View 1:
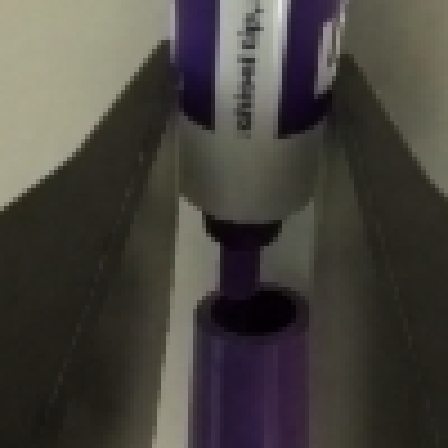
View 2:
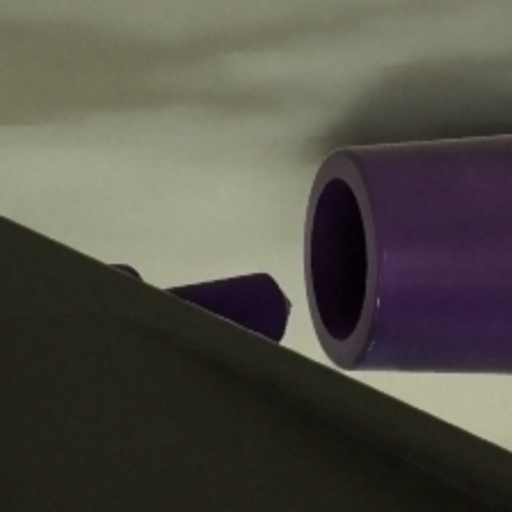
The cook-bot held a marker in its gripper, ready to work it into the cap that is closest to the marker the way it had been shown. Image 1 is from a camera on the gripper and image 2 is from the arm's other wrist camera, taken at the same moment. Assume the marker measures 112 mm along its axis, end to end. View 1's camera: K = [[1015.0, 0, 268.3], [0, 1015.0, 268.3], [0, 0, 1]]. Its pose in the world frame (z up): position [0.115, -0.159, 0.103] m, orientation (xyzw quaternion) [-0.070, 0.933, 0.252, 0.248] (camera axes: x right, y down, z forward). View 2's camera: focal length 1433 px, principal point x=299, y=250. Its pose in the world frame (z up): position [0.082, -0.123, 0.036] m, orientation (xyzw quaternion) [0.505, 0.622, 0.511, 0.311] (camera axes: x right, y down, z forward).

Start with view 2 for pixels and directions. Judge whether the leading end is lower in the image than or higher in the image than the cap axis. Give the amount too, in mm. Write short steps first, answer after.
Leading end at x=292, y=304, cap at x=337, y=259
Gap along the axis ≈ 3.4 mm
Pushed straight in, it lands at x=339, y=302
Its miss has a component of 43.1 px toward the bottom of the picture
Scale that way ≈ 14.56 px/mm
Offset = 43.1 / 14.56 = 3.0 mm
Answer: 3.0 mm lower
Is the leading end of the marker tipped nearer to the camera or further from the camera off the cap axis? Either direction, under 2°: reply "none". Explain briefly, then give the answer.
If it were straight, the marker would be seen about 72° from end-on
It's seen about 59° from end-on
Its back end leans 72 - 59 = 13° nearer to the camera, so its leading end points further from the camera
Answer: Further
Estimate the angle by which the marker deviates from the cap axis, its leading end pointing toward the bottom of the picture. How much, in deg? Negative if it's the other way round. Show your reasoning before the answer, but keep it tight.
Leading end at x=292, y=304
10 mm back along its center line: x=159, y=328
If it were straight, that would be at x=147, y=309
The difference has a component of 18.9 px toward the bottom of the picture
At about 15.41 px/mm, that's 18.9 / 15.41 = 1.2 mm
Its back end leans asin(1.2 / 10) = 7° that way, so its leading end points toward the top of the picture
Answer: -7
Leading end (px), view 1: x=237, y=296
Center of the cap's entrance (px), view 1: x=253, y=310
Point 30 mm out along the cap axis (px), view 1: x=254, y=85
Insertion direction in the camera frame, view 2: [0.95, -0.02, 0.32]
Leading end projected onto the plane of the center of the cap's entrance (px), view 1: x=237, y=319
